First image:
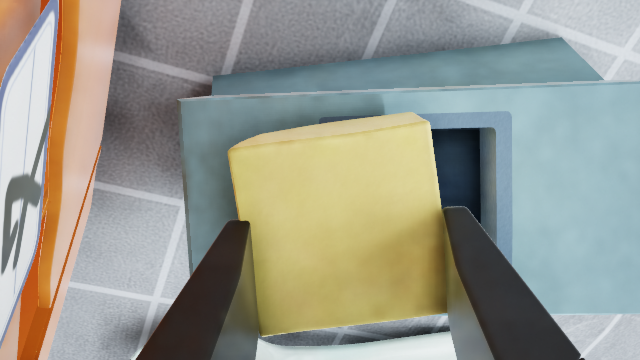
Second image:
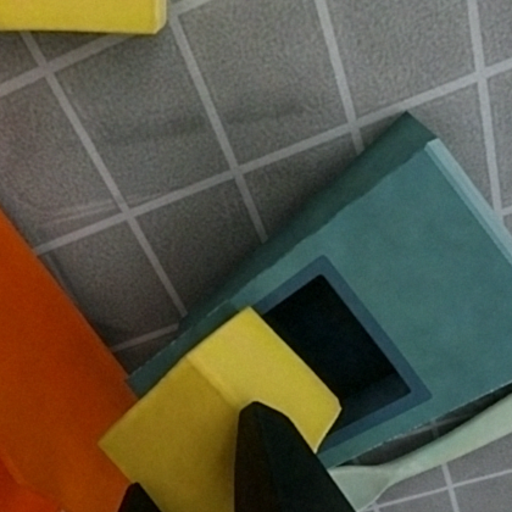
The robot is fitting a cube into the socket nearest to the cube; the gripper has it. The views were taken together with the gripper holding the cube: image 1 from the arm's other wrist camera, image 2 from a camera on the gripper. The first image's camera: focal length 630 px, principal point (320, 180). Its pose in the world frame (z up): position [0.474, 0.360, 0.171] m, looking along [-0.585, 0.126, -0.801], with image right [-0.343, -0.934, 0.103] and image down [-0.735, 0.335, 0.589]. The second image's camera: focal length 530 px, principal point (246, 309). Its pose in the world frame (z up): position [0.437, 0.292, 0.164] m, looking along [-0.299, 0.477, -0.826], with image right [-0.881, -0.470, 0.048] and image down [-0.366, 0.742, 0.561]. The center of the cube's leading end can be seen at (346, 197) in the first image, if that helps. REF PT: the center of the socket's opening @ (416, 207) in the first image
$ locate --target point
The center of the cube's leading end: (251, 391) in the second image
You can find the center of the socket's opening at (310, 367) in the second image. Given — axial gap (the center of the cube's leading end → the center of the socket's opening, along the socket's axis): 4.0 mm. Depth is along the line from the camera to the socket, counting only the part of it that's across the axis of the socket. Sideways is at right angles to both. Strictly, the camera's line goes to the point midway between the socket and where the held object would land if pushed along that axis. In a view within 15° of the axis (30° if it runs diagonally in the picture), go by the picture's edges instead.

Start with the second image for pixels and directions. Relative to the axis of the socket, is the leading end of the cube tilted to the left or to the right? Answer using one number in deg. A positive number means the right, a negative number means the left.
-1.1
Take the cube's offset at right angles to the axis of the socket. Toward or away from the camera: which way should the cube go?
Toward the camera
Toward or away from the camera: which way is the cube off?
Away from the camera
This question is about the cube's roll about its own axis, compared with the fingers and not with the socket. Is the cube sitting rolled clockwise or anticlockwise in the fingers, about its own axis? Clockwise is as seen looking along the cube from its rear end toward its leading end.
Anticlockwise
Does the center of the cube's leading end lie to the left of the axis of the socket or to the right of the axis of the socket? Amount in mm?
Left, 8.1 mm
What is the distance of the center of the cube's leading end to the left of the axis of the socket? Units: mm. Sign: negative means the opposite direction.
8.1
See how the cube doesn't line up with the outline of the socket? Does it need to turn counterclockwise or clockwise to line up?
clockwise
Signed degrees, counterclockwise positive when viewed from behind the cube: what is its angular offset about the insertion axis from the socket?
+6.1
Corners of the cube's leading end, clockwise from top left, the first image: (257, 132), (414, 110), (433, 260), (281, 279)
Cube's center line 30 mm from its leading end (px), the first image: (342, 230)
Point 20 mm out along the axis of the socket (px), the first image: (423, 227)
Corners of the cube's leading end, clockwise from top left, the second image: (170, 379), (249, 302), (344, 404), (253, 469)
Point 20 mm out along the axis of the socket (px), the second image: (284, 404)
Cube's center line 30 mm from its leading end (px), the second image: (201, 454)
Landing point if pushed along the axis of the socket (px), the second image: (257, 384)
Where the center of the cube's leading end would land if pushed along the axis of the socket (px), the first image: (346, 193)
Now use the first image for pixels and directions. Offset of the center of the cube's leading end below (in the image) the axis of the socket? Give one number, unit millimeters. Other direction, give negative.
-2.9
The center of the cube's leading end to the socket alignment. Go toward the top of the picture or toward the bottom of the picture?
Down
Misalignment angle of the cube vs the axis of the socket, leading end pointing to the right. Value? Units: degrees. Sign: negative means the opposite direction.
-0.8
